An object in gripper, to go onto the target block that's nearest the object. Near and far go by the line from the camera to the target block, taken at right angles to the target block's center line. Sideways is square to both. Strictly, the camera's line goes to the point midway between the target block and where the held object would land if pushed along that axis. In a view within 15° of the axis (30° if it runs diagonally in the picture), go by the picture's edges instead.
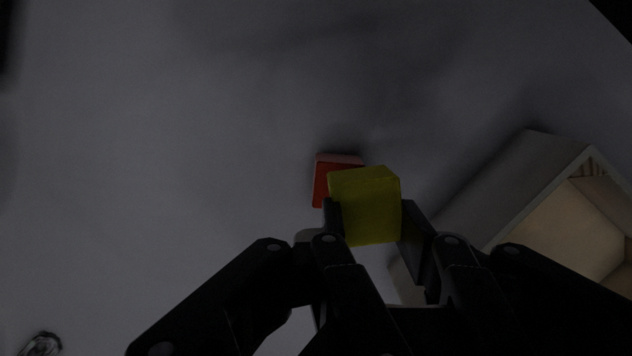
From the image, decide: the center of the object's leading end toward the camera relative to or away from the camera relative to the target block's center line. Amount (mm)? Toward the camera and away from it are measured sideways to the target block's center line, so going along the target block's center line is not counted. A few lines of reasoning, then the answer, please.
Leading end at (359, 196), target block at (338, 187)
Gap along the axis ≈ 31.2 mm
Pushed straight on, it lands at (352, 180)
Its miss has a component of 1.8 px toward the camera
Scale that way ≈ 1.62 px/mm
Offset = 1.8 / 1.62 = 1.1 mm
So: Toward, 1.1 mm

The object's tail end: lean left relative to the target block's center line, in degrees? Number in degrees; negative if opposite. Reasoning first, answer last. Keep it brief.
Leading end at (359, 196)
20 mm back along its center line: (365, 208)
If it were straight, that would be at (365, 209)
The difference has a component of 0.8 px right
At about 2.19 px/mm, that's 0.8 / 2.19 = 0.4 mm
Its tail end leans asin(0.4 / 20) = 1° that way, so its leading end points left
So: -1

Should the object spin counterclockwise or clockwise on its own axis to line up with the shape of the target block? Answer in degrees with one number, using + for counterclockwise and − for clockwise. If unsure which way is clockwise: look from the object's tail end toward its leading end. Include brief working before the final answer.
Across its leading end, its midline runs from (329, 200) to (388, 192)
Matched to the target block, that would run from (329, 193) to (388, 198)
So it's rolled about 13° counterclockwise
So: -13

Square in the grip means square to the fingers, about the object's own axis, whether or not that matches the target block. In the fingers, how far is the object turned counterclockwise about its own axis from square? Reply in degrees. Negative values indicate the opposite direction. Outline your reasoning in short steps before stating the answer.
Across its leading end, its midline runs from (329, 200) to (388, 192)
Square in the fingers, that would run from (329, 195) to (388, 197)
So it's rolled about 9° counterclockwise
So: 9
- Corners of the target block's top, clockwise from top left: (316, 160), (366, 165), (360, 212), (311, 208)
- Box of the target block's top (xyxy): [311, 160, 366, 212]
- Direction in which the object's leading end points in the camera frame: [-0.03, -0.23, 0.97]
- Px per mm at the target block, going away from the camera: 1.6
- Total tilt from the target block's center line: 2°
